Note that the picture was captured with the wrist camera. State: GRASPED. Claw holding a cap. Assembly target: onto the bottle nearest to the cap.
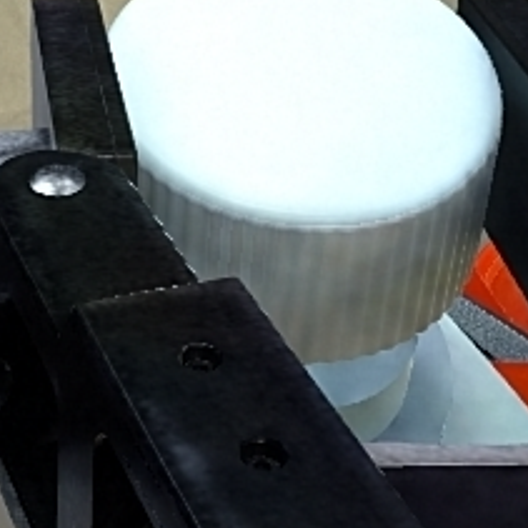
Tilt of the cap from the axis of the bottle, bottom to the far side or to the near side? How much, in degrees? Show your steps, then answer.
Bottom at (282, 206)
20 mm back along its center line: (296, 71)
If it were straight, that would be at (297, 82)
The difference has a component of 11.4 px to the far side
At about 7.43 px/mm, that's 11.4 / 7.43 = 1.5 mm
Its rear end leans asin(1.5 / 20) = 4° that way, so its bottom points to the near side
=> 4° to the near side
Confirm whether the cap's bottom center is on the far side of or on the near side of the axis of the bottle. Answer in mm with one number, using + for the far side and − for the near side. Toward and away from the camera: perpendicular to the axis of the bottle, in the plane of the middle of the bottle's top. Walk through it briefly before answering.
Bottom at (282, 206), bottle at (299, 301)
Gap along the axis ≈ 22.8 mm
Pushed straight on, it lands at (268, 326)
Its miss has a component of 30.2 px to the near side
Scale that way ≈ 7.22 px/mm
Offset = 30.2 / 7.22 = 4.2 mm
=> -4.2
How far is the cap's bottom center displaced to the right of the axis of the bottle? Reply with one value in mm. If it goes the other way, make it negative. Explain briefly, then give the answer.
Bottom at (282, 206), bottle at (299, 301)
Gap along the axis ≈ 22.8 mm
Pushed straight on, it lands at (268, 326)
Its miss has a component of 27.7 px left
Scale that way ≈ 8.71 px/mm
Offset = 27.7 / 8.71 = 3.2 mm
=> -3.2
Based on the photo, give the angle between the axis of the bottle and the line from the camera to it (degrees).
35
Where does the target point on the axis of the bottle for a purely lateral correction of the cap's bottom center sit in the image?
(316, 181)
